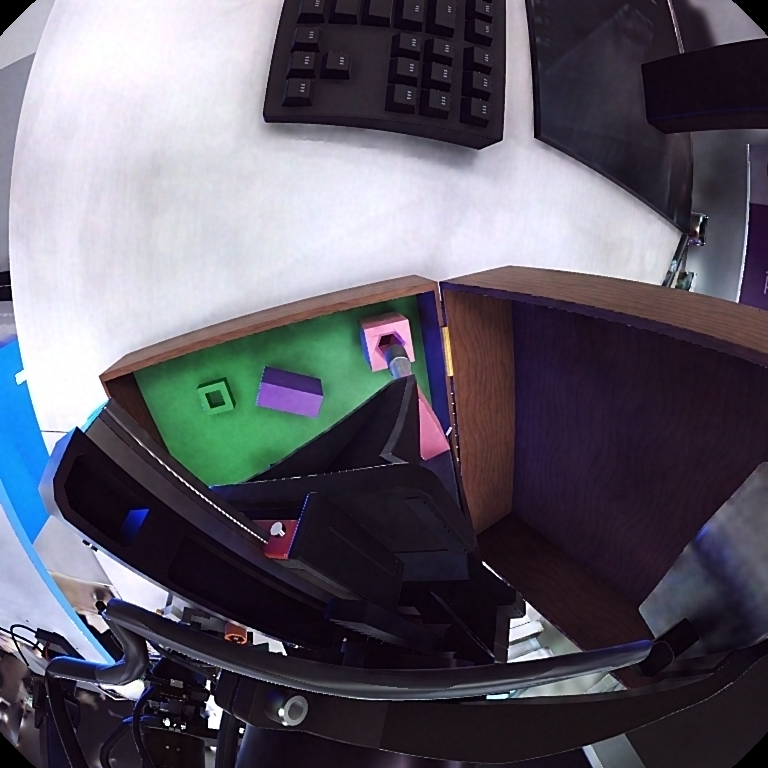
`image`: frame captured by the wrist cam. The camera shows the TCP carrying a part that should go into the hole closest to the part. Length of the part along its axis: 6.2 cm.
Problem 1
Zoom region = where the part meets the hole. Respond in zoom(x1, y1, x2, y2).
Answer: zoom(340, 300, 440, 400)
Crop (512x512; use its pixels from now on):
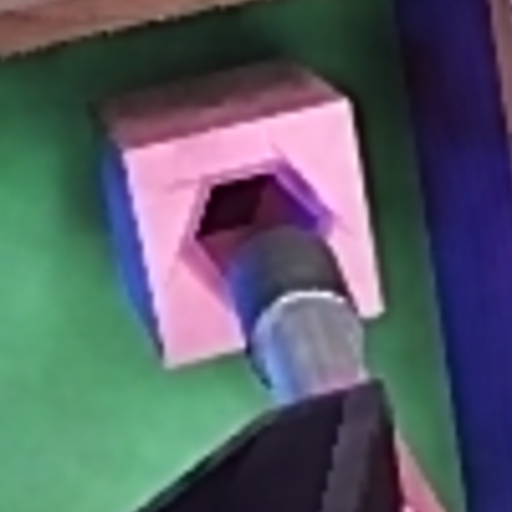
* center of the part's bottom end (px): (283,275)
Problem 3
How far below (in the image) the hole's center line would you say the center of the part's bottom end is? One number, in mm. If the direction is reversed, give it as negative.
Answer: -2.2
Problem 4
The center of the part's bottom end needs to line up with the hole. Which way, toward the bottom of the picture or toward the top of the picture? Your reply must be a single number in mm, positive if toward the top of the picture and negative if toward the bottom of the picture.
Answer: -2.2
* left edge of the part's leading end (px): (227,277)
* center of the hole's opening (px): (256,235)
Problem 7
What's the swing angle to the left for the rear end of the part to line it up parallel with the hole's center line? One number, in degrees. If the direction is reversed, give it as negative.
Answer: -4.6
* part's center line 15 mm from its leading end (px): (310,351)
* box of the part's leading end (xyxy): [227, 225, 339, 324]
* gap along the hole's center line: 21.1 mm
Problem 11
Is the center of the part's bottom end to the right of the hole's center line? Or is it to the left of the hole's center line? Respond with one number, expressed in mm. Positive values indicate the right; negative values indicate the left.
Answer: -2.4
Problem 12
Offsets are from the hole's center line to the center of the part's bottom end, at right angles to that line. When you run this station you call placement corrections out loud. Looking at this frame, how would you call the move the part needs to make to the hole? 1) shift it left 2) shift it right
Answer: 2
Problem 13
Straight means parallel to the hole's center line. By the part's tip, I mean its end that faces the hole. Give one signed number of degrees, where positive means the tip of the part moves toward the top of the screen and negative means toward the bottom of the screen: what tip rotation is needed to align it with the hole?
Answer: -10.1
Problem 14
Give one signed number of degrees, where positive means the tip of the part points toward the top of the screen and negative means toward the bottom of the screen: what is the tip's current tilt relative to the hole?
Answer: 10.1
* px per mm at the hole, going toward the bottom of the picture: 8.6
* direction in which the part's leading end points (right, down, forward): [-0.14, -0.54, 0.83]
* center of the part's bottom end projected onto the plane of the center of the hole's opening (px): (235,218)
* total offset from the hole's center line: 3.3 mm
